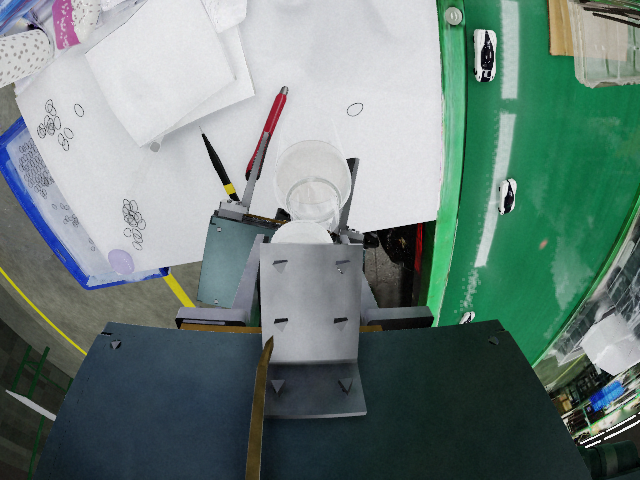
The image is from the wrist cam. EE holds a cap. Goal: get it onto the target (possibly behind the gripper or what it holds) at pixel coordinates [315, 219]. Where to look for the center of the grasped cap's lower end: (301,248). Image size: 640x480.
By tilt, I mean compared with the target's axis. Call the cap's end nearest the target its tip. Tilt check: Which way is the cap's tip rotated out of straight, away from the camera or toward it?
The tip is rotated 13° away from the camera.
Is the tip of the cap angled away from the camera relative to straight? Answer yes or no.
yes
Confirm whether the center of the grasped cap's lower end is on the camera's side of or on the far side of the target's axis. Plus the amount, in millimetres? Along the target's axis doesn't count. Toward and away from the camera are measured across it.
2 mm to the far side
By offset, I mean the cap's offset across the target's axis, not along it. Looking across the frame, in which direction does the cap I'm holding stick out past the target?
To the left.
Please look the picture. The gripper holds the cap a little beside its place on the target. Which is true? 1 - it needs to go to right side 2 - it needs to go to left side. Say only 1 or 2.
1
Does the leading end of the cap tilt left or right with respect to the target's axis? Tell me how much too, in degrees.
1° left
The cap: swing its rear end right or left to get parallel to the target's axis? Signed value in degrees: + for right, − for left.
-1
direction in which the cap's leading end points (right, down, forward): [-0.07, -0.46, 0.89]
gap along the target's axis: 26 mm
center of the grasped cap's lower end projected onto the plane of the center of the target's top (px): (301,222)
